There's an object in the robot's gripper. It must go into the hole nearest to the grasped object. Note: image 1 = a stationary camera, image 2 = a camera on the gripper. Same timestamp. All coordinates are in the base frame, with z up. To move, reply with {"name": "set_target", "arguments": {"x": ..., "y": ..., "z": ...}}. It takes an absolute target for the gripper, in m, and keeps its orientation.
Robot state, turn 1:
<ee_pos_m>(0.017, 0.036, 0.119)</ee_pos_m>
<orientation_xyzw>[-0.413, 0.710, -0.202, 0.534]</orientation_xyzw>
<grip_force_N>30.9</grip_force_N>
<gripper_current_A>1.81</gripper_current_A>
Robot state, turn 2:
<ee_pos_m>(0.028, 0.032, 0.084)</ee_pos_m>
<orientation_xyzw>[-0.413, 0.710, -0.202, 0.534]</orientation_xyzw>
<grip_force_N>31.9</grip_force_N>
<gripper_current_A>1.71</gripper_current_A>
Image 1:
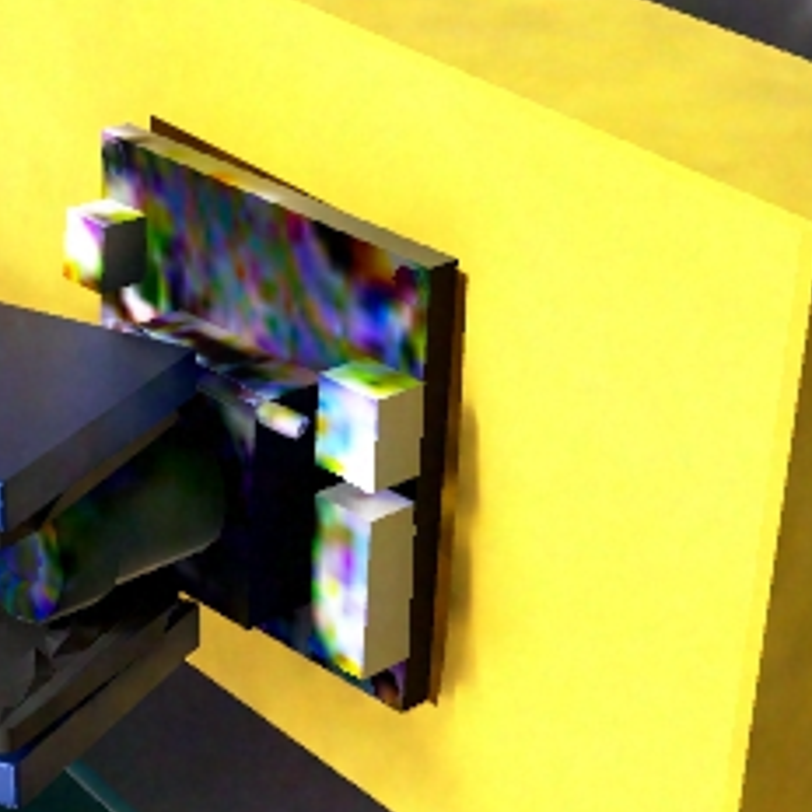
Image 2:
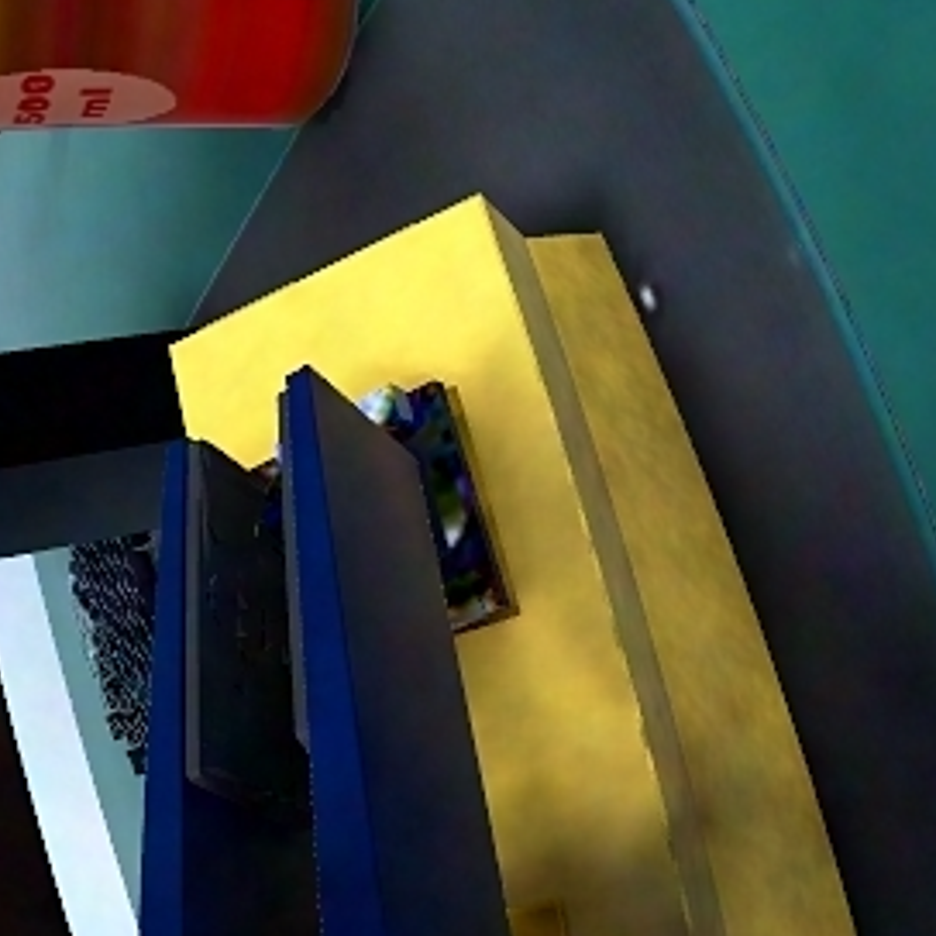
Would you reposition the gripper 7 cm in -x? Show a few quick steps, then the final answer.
Now at (0.028, 0.032, 0.084)
Move by (-0.070, 0.000, 0.000)
x: 0.028 - 0.070 = -0.042
y: 0.032 + 0.000 = 0.032
z: 0.084 + 0.000 = 0.084
Answer: {"name": "set_target", "arguments": {"x": -0.042, "y": 0.032, "z": 0.084}}
